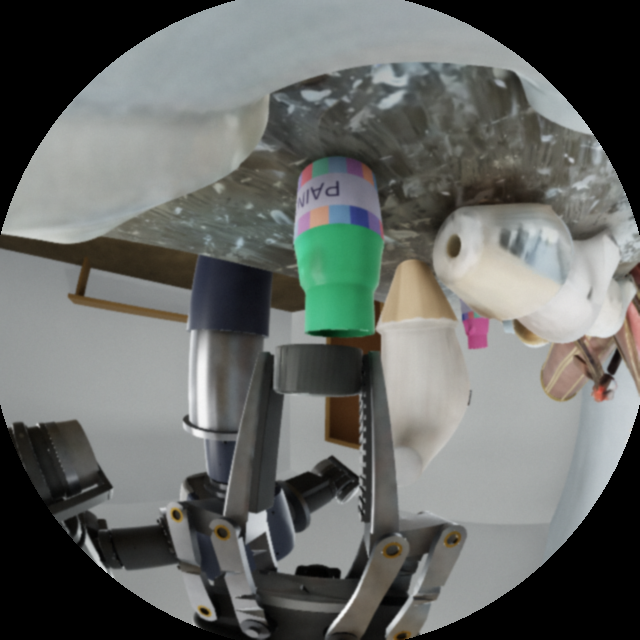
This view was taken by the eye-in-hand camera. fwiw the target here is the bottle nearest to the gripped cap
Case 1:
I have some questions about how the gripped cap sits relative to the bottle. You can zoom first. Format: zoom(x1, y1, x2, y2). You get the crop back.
zoom(210, 270, 390, 450)
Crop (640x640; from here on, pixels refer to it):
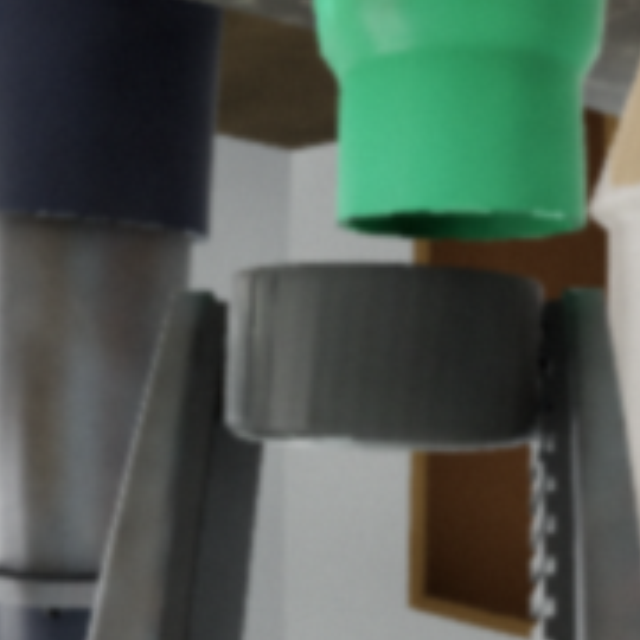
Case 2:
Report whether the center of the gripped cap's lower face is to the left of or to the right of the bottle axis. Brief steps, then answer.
Leading end at (386, 286), bottle at (461, 226)
Gap along the axis ≈ 6.6 mm
Pushed straight on, it lands at (387, 228)
Its miss has a component of 74.2 px left
Scale that way ≈ 8.81 px/mm
Offset = 74.2 / 8.81 = 8.4 mm
Answer: left
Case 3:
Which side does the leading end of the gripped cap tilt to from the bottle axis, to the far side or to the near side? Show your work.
If it were straight, the gripped cap would be seen about 87° from end-on
It's seen about 83° from end-on
Its tail end leans 87 - 83 = 4° to the near side, so its leading end points to the far side
Answer: far side
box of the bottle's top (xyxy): [336, 209, 587, 239]
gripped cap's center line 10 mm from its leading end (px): (383, 373)
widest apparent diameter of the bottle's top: 251 px
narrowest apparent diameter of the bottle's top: 31 px
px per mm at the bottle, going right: 8.9
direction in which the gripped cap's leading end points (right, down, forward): [0.03, -0.97, 0.25]
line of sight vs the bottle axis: 83 deg
